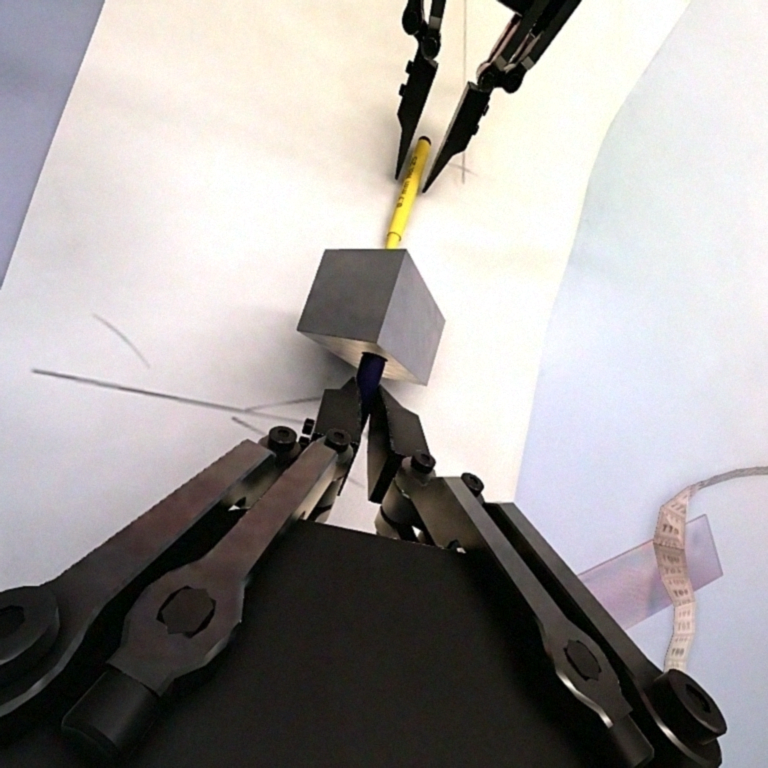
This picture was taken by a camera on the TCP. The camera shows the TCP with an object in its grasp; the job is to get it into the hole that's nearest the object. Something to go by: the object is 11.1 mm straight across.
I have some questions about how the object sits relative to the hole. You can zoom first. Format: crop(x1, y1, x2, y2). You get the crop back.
crop(330, 330, 430, 430)
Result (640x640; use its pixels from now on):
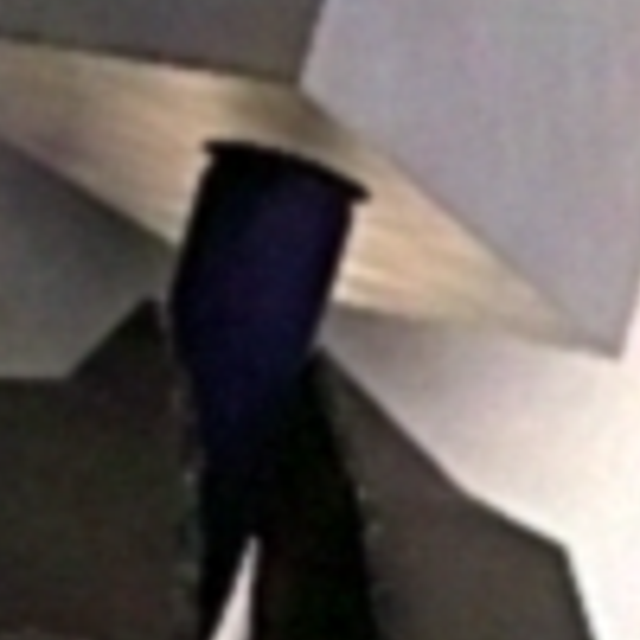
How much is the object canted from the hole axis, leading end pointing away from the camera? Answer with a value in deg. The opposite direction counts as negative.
-0.3
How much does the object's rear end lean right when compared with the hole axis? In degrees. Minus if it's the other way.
0.6
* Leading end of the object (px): x=282, y=181
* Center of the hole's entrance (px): x=285, y=172
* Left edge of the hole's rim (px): x=200, y=144
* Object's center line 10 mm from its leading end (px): x=241, y=317
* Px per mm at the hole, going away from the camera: 2.9
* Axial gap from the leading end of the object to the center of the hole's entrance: 2.4 mm
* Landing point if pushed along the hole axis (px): x=292, y=149
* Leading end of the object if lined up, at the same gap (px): x=276, y=202
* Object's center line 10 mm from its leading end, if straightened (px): x=239, y=316
